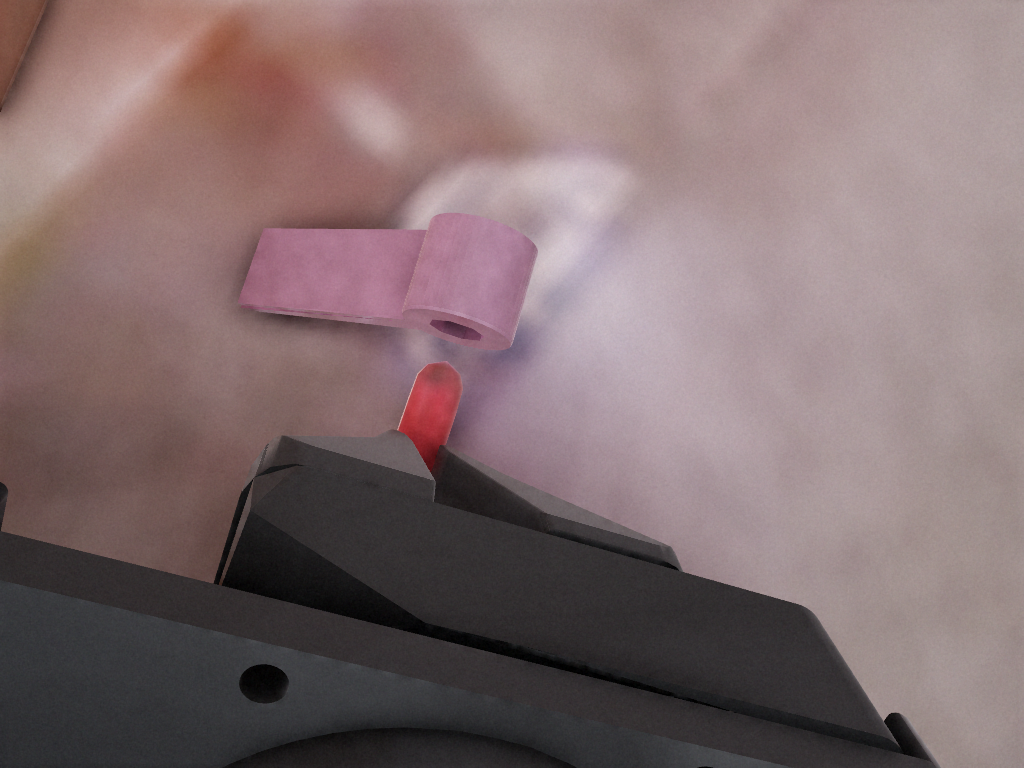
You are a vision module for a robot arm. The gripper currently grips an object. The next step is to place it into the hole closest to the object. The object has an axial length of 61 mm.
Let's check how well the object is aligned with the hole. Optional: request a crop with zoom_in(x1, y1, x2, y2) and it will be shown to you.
zoom_in(360, 260, 560, 460)
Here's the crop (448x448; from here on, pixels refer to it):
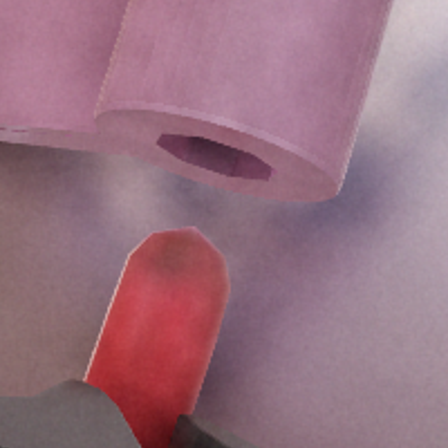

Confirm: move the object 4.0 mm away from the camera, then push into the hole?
Not yet. That move goes the wrong way. Swing the object's back end 15° towards the camera, pivoting on its leading end. Move the object 4.0 mm towards the camera. Then guide it straight in.
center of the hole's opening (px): (216, 157)
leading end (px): (193, 225)
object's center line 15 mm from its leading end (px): (141, 390)
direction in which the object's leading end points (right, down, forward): [0.30, -0.95, -0.05]
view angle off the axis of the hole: 76°
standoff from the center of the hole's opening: 5.4 mm
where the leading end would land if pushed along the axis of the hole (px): (210, 167)
